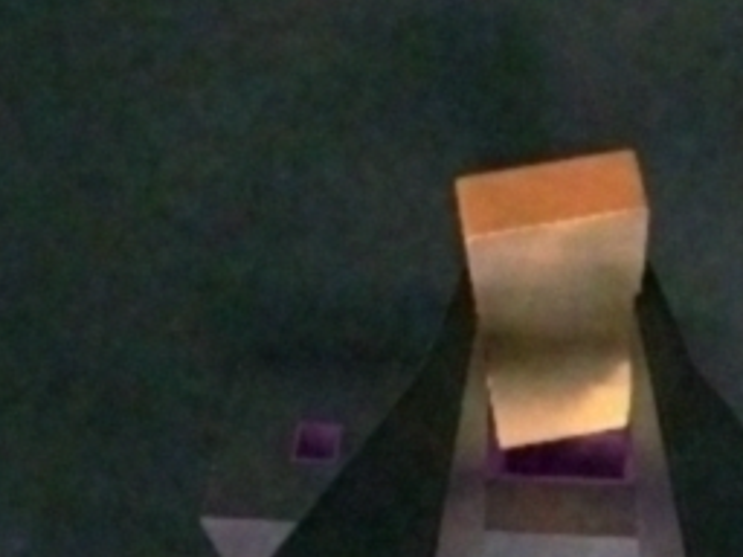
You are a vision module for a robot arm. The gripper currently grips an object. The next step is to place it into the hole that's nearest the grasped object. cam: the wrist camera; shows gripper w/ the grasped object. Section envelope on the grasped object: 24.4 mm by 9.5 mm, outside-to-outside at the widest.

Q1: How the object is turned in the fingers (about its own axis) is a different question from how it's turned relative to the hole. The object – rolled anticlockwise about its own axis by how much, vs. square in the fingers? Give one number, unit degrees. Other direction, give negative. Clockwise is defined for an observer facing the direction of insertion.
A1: +10
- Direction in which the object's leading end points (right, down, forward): [0.00, 0.34, 0.94]
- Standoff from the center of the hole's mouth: 19 mm
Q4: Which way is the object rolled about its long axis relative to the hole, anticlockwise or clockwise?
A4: Anticlockwise
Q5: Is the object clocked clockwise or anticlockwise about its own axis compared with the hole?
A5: Anticlockwise
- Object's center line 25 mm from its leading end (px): [557, 358]
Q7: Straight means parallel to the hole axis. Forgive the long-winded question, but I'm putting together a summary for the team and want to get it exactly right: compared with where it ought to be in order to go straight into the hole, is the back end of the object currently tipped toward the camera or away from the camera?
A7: Toward
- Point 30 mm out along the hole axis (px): [558, 367]
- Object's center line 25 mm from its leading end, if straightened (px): [555, 334]
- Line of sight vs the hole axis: 32°
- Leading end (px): [559, 415]
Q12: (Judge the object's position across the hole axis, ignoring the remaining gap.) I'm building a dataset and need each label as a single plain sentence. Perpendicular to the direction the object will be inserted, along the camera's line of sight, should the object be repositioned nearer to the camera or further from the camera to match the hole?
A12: It should be repositioned further from the camera.
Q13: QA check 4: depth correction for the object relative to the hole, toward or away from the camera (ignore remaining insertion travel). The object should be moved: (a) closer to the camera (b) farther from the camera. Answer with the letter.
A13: b
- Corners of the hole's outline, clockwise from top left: [502, 428], [626, 433], [624, 479], [497, 473]
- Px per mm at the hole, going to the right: 4.9
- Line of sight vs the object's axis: 23°
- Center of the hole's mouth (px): [562, 453]
